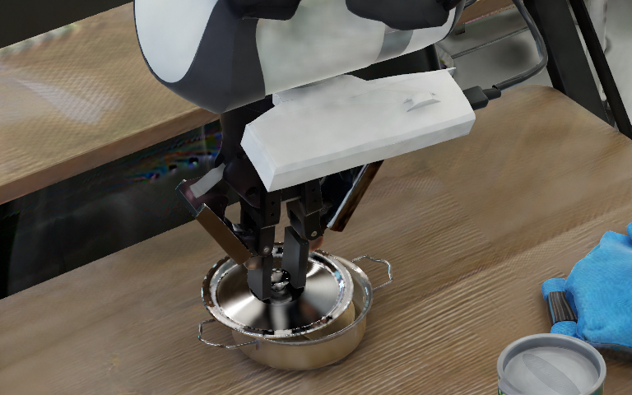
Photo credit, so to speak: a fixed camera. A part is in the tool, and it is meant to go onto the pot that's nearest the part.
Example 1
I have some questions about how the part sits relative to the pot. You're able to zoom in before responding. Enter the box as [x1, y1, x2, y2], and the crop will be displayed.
[150, 65, 480, 395]
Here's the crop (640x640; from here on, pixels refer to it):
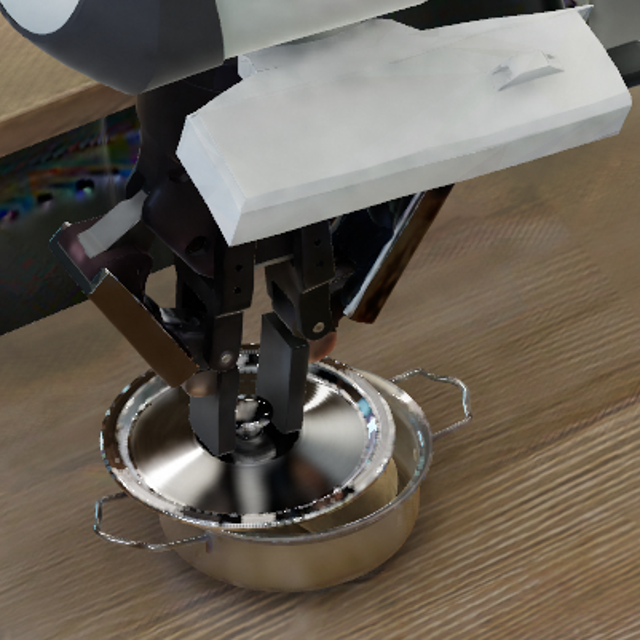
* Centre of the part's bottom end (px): (247, 441)
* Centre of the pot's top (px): (286, 445)
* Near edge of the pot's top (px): (290, 538)
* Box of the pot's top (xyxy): [139, 358, 433, 537]
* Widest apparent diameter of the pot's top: 294 px
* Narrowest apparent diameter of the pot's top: 180 px
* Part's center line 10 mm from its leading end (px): (247, 417)
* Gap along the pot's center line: 7 mm
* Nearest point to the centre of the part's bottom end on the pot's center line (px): (285, 429)
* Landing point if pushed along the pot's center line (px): (248, 456)
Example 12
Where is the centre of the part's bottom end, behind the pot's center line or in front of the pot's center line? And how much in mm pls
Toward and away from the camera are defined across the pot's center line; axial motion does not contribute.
5 mm in front
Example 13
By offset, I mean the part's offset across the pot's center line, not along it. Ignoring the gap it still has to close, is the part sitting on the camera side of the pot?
Yes
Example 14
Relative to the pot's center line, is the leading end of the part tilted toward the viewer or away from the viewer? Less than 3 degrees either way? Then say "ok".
ok
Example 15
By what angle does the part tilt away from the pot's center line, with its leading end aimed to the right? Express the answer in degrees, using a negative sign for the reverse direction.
-0.5
